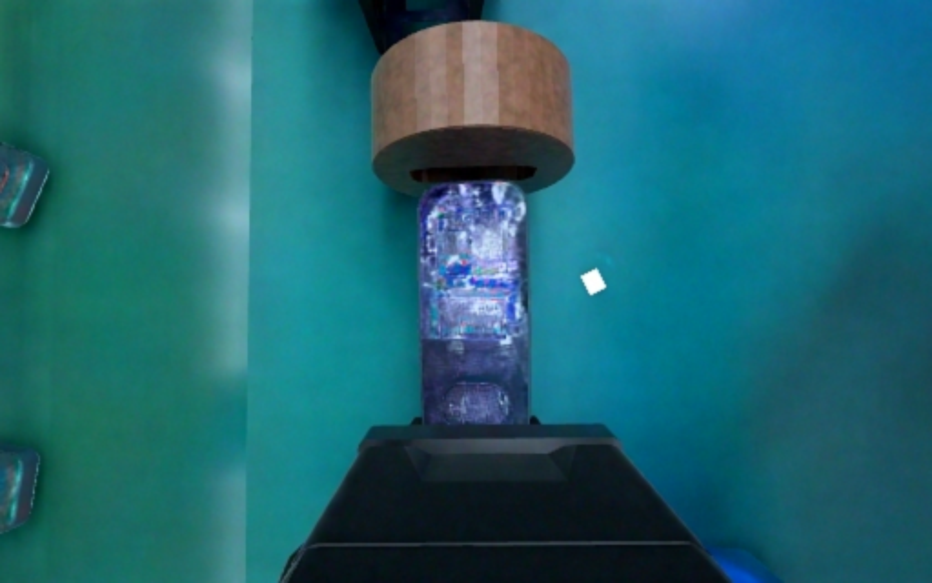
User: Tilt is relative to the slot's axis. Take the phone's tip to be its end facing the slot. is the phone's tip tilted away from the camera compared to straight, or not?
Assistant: no

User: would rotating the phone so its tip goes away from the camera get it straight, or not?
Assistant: yes

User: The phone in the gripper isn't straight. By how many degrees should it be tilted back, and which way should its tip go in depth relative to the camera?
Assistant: 4°, tip away from the camera
